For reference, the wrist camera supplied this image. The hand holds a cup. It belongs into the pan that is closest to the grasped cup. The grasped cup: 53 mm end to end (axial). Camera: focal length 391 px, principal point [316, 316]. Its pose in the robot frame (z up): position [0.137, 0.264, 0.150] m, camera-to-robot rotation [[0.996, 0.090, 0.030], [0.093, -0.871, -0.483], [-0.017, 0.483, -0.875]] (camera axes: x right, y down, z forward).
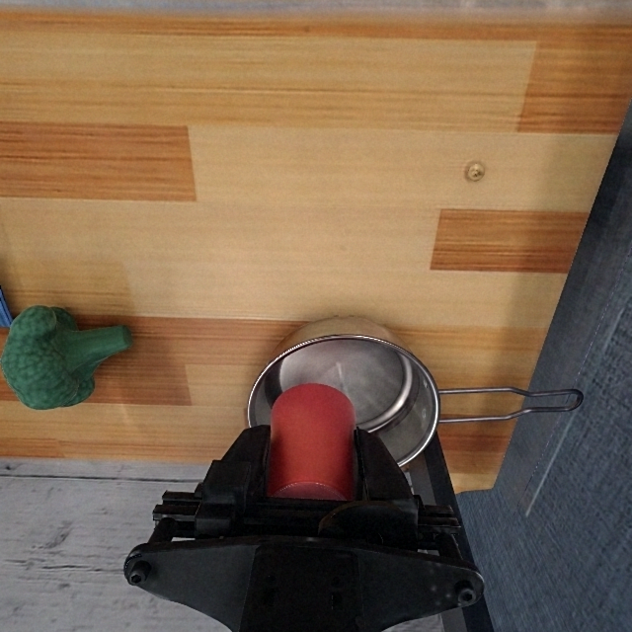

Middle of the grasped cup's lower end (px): [313, 417]
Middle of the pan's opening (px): [343, 415]
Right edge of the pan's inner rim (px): [433, 414]
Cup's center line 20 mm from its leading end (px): [311, 447]
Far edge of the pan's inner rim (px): [342, 476]
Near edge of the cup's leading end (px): [312, 382]
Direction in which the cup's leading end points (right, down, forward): [0.03, -0.45, 0.90]
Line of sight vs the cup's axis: 41°
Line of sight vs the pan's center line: 43°
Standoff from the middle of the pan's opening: 1.7 mm
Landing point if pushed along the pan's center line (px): [313, 415]
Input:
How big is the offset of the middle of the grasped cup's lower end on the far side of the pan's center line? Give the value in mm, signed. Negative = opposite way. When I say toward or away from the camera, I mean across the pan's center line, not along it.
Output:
-0.5
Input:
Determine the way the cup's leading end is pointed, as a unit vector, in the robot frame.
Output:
[0.01, -0.04, -1.00]
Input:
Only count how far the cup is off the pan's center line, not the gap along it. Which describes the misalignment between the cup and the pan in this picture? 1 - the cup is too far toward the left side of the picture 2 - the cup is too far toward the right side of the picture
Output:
1
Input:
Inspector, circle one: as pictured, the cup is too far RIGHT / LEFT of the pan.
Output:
Left
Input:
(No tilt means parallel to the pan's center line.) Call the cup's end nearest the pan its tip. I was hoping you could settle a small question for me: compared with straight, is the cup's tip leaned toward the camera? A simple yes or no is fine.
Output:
No
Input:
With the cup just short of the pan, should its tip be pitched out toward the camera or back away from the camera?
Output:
Out toward the camera
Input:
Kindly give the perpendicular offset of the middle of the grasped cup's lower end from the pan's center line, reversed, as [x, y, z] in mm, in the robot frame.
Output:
[14.9, 1.3, 0.0]
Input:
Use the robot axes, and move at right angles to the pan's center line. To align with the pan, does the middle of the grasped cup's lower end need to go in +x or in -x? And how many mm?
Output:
14.9 mm +x
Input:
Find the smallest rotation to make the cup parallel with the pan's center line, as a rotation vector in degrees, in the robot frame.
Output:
[2, 1, 0]
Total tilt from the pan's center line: 3°
